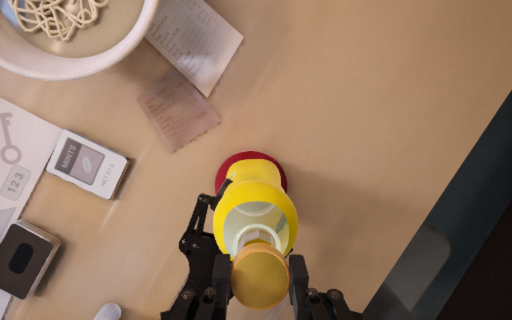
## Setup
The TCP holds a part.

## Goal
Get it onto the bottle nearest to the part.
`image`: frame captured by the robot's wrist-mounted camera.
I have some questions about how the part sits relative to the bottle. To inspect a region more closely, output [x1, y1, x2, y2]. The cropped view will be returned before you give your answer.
[200, 200, 320, 320]
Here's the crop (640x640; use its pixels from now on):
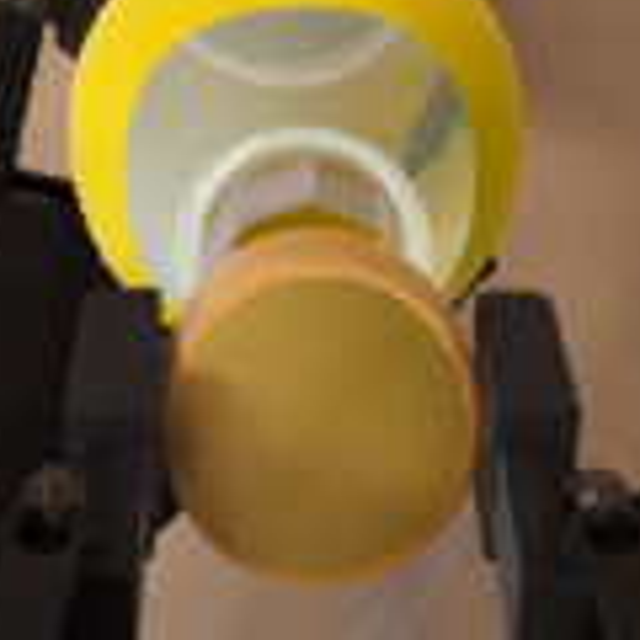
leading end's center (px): (315, 383)
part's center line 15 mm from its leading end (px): (321, 421)
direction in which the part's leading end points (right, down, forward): [-0.03, 0.08, 1.00]
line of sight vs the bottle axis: 23°
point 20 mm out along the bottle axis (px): (311, 374)
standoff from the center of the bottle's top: 27.9 mm
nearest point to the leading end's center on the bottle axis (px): (313, 408)
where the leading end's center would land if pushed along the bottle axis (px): (307, 275)

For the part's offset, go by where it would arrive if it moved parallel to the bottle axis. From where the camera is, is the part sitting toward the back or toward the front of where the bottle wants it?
front

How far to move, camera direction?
2.7 mm away from the camera.

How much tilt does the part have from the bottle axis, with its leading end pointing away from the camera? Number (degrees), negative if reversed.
+12

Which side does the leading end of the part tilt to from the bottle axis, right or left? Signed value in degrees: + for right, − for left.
-1
